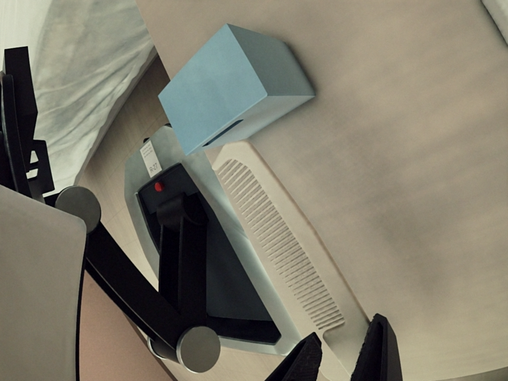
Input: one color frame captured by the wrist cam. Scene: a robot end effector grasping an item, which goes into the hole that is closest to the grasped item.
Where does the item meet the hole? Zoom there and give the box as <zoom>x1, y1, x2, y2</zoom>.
<zoom>100, 80, 380, 360</zoom>
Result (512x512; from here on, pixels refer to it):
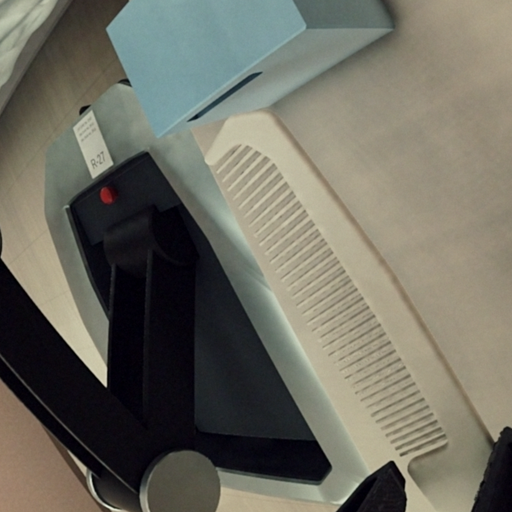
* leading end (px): (230, 117)
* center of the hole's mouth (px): (222, 98)
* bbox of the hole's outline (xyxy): [184, 71, 265, 122]
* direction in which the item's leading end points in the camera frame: [-0.53, -0.85, 0.01]
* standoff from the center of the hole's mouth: 6 mm
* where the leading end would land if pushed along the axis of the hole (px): (219, 96)
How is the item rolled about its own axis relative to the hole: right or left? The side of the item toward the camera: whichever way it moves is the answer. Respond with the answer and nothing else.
right
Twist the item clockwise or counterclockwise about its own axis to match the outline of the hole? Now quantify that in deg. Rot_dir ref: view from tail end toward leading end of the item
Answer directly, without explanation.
counterclockwise, 9 degrees
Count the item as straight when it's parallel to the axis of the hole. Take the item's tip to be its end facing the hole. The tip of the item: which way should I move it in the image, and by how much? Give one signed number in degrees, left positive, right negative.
-5°
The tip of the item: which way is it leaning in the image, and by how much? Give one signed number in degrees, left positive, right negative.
5°
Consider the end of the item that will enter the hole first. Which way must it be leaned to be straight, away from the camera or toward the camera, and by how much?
Toward the camera, 3°
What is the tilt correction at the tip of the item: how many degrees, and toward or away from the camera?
3° toward the camera
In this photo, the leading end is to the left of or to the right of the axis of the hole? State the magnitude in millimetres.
0 mm
